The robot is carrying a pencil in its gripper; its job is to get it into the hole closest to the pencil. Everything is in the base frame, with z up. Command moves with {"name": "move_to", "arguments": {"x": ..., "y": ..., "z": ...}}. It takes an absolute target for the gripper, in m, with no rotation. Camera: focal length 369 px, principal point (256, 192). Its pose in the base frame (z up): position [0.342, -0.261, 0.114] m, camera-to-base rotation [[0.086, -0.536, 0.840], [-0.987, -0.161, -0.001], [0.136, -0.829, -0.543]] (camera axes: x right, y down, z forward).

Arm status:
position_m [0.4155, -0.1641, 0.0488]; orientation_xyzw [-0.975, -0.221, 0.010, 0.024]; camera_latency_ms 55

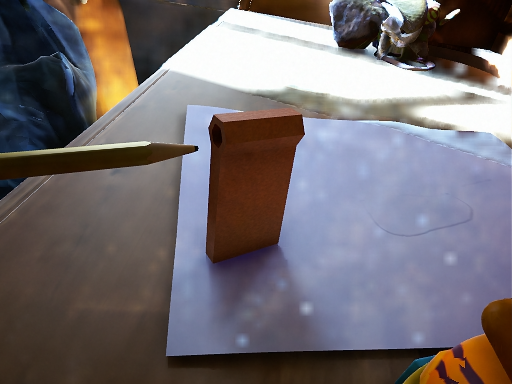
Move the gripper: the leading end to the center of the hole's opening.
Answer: {"name": "move_to", "arguments": {"x": 0.4229, "y": -0.1688, "z": 0.0509}}
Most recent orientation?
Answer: [-0.975, -0.221, 0.010, 0.024]
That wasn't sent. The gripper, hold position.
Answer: {"name": "move_to", "arguments": {"x": 0.4155, "y": -0.1641, "z": 0.0488}}
